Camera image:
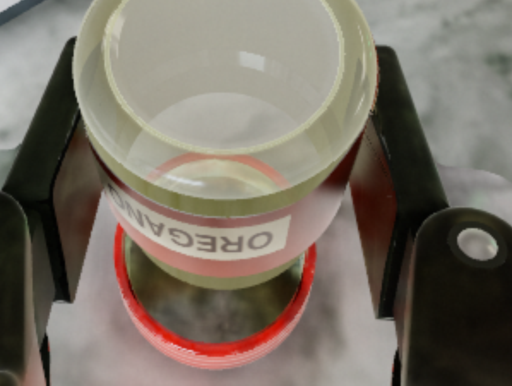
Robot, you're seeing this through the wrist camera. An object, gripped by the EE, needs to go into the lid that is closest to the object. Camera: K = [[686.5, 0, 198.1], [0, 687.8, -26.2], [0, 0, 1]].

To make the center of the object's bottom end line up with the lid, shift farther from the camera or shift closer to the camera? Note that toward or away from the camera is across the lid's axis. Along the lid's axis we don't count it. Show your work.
Leading end at (223, 181), lid at (214, 241)
Gap along the axis ≈ 20.7 mm
Pushed straight in, it lands at (222, 220)
Its miss has a component of 21.5 px farther from the camera
Scale that way ≈ 4.63 px/mm
Offset = 21.5 / 4.63 = 4.6 mm
Final answer: Closer

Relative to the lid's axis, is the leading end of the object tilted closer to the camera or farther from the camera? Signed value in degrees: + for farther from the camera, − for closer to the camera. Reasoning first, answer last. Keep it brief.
If it were straight, the object would be seen about 23° from end-on
It's seen about 23° from end-on
Its top leans 23 - 23 = 0°
Final answer: 0

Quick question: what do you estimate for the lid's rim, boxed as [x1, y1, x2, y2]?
[121, 155, 307, 344]

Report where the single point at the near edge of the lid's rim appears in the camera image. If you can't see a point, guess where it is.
(214, 346)

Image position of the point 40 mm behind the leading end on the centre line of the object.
(222, 73)

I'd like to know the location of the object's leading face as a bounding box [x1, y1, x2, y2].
[122, 92, 325, 289]

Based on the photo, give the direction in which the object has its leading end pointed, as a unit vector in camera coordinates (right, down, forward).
[0.03, 0.64, 0.76]

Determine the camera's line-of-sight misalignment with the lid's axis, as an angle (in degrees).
19°

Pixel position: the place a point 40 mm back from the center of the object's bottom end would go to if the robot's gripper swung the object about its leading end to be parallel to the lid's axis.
(224, 74)

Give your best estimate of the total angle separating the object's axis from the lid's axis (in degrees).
0°
